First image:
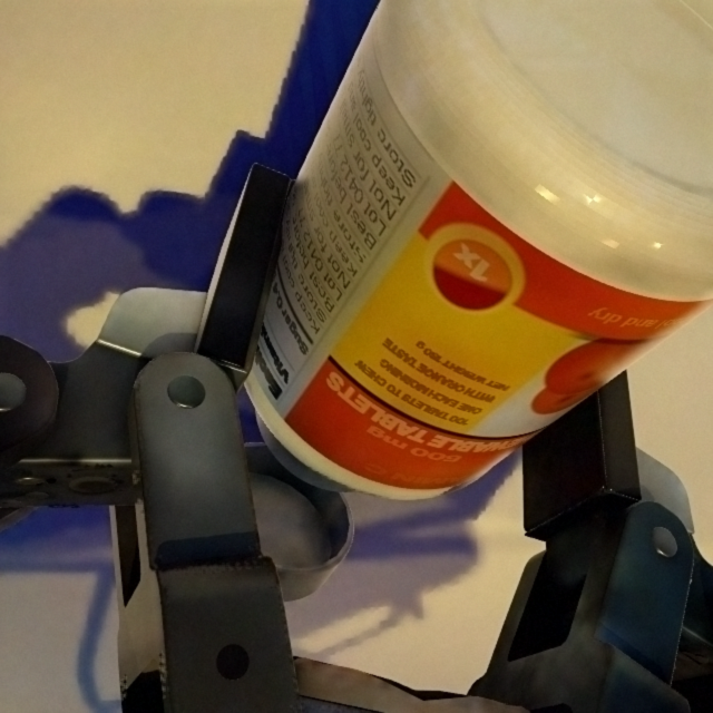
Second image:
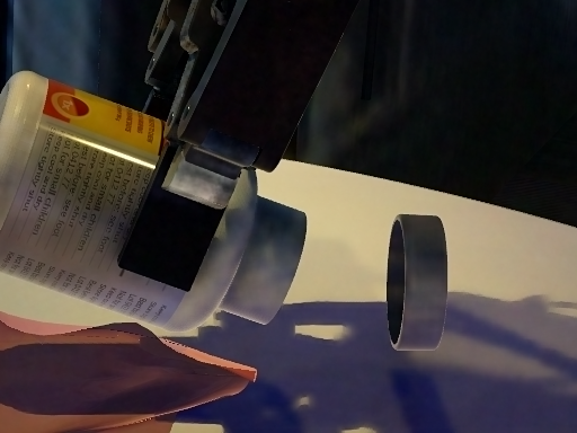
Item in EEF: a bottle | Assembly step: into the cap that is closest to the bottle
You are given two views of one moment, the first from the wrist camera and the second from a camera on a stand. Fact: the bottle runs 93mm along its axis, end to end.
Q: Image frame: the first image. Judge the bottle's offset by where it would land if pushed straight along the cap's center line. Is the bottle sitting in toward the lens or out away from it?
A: in
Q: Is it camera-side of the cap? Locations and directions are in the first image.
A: Yes.
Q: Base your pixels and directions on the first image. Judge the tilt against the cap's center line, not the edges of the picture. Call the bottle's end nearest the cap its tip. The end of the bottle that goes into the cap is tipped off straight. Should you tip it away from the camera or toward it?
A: toward
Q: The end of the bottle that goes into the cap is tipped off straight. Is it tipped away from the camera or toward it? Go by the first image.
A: away
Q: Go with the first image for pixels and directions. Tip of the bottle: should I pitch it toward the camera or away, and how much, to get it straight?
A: Toward, 19°
